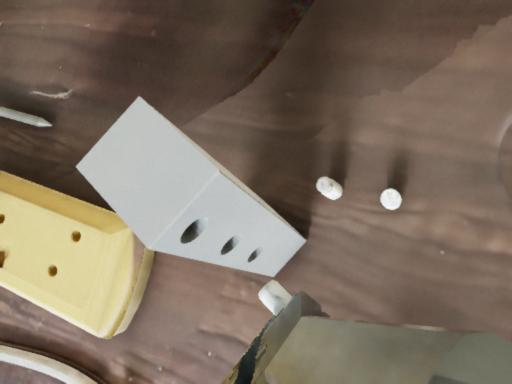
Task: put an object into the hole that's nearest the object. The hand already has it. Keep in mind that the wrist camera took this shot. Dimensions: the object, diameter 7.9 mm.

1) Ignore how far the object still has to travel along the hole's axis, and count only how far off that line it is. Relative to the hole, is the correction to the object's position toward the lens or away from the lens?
Away from the lens
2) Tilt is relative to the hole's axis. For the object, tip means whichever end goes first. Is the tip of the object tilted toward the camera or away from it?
away
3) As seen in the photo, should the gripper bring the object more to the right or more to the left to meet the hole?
It should bring it more to the right.
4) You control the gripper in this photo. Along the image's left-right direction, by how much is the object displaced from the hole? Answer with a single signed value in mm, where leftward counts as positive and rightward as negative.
+2 mm
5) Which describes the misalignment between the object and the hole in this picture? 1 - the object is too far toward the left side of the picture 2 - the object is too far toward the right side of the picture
1
